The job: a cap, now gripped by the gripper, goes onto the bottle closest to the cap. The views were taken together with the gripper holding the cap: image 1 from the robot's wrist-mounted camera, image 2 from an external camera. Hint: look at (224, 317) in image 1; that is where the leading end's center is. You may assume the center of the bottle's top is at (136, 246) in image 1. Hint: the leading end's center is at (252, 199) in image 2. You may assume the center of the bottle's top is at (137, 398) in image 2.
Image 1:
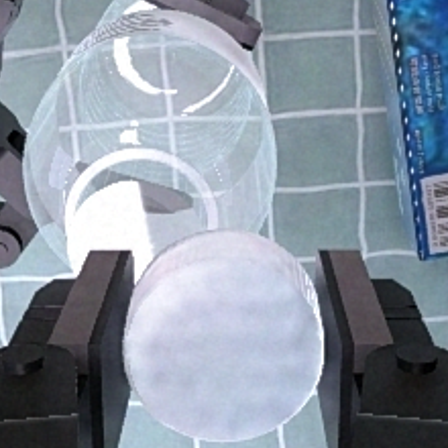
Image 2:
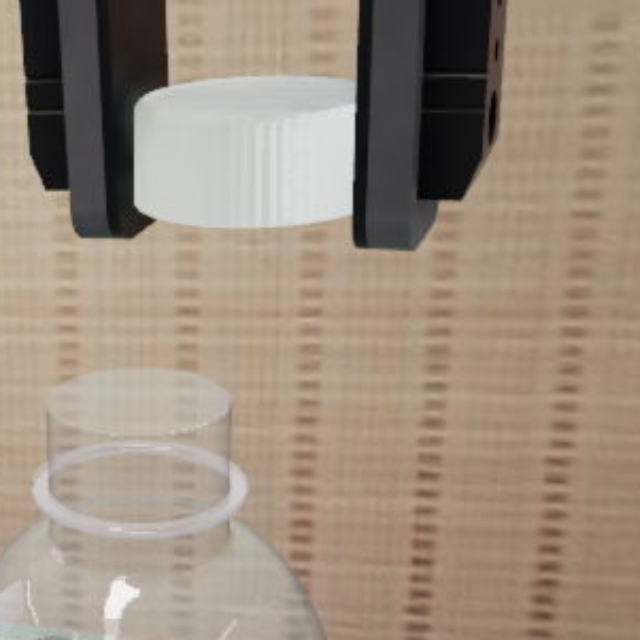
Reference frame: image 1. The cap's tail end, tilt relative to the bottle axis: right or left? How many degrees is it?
left, 1°
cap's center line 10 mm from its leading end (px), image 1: (224, 345)
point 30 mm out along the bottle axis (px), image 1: (122, 315)
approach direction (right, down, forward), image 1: [-0.05, -0.30, 0.95]
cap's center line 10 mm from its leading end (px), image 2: (253, 123)
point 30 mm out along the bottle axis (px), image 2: (134, 193)
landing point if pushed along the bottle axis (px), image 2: (249, 413)
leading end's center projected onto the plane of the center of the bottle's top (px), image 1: (222, 248)
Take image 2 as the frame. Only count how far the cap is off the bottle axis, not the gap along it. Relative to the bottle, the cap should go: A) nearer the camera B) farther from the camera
B
